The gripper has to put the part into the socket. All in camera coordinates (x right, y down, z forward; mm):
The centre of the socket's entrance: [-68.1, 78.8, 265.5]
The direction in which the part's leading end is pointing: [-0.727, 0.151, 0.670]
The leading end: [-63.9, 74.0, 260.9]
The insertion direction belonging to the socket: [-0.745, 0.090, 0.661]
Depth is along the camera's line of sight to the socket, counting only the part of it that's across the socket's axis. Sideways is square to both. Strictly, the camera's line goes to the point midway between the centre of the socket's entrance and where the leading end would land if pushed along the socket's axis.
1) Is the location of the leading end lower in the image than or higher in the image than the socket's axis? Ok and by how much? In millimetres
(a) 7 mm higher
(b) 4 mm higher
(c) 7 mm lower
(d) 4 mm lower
b
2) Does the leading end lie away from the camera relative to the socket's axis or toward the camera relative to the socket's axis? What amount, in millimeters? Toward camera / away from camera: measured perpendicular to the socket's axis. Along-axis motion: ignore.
toward, 2 mm
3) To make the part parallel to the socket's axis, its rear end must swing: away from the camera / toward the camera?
away
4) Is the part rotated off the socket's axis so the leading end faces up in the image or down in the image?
down
